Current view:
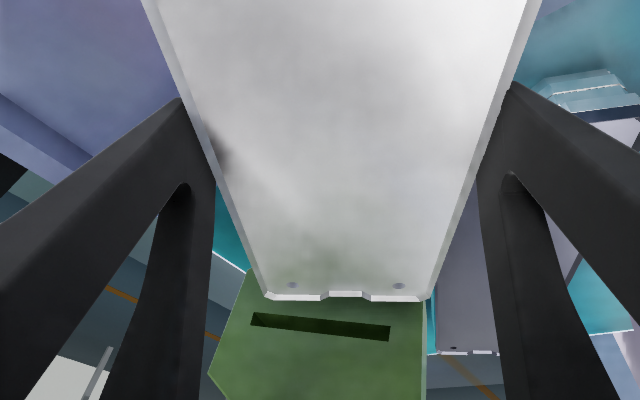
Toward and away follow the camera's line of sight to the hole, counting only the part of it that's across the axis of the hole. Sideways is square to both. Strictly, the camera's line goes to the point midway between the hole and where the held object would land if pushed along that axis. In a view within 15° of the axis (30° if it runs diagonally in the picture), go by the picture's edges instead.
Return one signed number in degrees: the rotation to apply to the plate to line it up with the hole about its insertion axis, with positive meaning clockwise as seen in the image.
10

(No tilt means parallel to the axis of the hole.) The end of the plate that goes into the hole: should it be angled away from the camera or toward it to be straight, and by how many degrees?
Toward the camera, 6°

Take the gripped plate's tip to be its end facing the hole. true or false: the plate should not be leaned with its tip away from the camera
true

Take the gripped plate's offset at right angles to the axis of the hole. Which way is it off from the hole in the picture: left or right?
Right

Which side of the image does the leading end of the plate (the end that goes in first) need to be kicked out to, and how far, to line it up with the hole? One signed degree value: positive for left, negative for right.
-9°

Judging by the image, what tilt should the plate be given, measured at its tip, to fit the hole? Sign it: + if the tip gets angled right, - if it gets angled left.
9°

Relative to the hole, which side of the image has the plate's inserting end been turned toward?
Left
